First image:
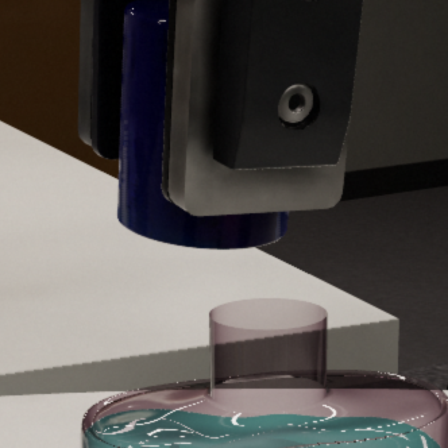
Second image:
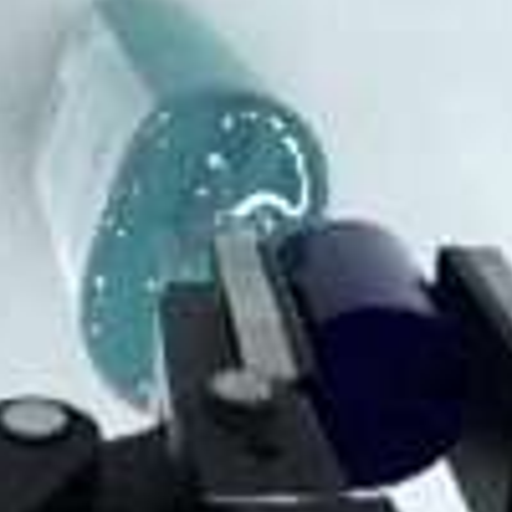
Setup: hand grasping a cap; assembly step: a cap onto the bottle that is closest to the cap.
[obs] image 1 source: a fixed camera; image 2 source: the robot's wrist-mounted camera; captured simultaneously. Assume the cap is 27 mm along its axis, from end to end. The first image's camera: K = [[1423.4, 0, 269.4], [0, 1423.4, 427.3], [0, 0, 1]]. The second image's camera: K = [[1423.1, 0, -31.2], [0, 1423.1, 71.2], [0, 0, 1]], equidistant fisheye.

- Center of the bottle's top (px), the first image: [270, 392]
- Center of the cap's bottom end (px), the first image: [202, 223]
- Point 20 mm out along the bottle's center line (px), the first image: [269, 239]
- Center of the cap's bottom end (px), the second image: [337, 300]
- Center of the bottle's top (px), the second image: [210, 270]
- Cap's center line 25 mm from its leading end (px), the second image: [370, 396]
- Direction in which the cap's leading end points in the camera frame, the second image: [0.09, -0.27, 0.96]
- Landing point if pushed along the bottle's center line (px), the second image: [297, 245]
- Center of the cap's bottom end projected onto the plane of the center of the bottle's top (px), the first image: [205, 371]
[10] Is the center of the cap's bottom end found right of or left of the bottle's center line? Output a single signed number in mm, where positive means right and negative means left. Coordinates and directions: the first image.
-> -8.5
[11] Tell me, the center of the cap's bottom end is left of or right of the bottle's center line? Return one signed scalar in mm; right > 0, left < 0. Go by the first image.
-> -8.5
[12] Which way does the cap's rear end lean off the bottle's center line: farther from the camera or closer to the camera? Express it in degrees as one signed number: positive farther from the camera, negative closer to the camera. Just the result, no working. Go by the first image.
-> -5
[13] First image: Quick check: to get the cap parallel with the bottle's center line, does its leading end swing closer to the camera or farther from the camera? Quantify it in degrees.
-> Closer, 5 degrees
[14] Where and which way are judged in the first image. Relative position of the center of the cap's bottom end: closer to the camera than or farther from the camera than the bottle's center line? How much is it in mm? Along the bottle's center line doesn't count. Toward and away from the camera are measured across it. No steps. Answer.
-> Farther, 9.1 mm
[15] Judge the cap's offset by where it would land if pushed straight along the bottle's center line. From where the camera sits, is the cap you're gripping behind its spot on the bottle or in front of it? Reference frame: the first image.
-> Behind
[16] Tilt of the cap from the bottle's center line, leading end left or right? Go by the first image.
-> Left
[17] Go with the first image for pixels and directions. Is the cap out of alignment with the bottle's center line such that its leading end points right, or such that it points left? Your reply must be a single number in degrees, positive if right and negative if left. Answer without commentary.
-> -6
